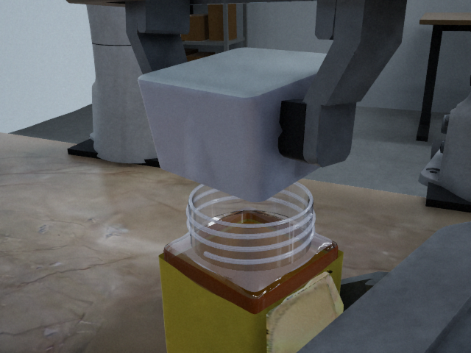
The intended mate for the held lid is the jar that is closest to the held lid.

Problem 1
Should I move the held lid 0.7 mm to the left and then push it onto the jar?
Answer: Not yet. Tilt the held lid's tail end 4° to the right and 3° away from the viewer, pivoting on its leading end. Then make that move, and guide it straight on.
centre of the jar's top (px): [250, 195]
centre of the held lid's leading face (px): [252, 158]
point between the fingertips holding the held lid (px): [235, 142]
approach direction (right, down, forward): [0.02, 0.92, 0.38]
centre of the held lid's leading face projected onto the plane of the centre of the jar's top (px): [252, 195]
